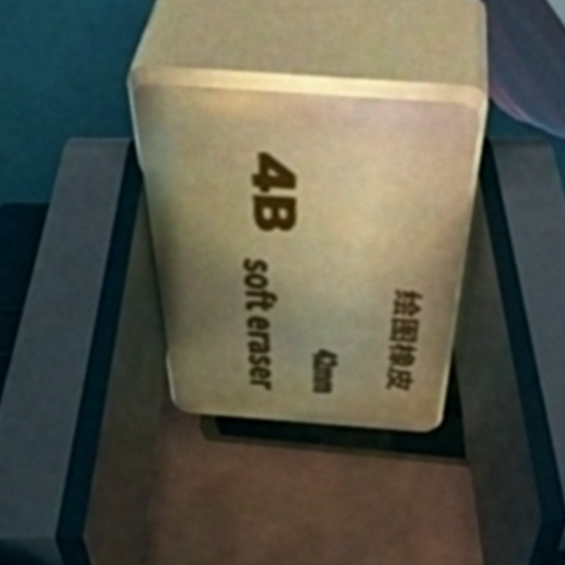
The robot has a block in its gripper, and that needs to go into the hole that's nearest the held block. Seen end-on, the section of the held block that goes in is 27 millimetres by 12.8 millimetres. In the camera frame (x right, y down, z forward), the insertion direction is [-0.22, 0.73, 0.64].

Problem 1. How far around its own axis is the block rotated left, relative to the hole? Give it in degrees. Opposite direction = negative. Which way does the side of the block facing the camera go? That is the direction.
5
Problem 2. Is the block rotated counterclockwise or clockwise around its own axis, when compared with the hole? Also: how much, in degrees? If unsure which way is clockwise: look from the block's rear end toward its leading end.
Clockwise, 5°
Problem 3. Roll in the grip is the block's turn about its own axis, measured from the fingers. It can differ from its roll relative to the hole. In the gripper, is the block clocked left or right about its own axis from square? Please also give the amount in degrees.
Left, 7°
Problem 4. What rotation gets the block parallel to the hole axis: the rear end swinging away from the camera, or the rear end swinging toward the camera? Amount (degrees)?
Away, 4°
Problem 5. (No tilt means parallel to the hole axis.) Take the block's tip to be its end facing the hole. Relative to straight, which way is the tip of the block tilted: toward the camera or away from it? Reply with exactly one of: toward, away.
away
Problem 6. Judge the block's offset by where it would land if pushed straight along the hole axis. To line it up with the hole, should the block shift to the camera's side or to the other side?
the other side
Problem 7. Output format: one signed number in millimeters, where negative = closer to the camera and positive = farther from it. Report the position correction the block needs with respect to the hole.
5.7
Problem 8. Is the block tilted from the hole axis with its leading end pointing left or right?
Right
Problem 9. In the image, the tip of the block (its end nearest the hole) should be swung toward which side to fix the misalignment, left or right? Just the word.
left
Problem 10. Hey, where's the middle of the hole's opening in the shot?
(369, 377)
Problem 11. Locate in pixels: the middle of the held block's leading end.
(313, 376)
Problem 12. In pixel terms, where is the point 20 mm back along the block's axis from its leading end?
(311, 244)
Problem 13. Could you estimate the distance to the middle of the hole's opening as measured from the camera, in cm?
12.1 cm
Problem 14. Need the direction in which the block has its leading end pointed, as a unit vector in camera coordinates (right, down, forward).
[-0.04, 0.73, 0.68]
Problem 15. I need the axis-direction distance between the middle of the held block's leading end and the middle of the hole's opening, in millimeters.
4.4 mm
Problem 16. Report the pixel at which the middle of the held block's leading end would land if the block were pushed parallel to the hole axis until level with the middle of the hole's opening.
(306, 401)
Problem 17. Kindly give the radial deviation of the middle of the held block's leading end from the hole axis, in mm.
8.1 mm
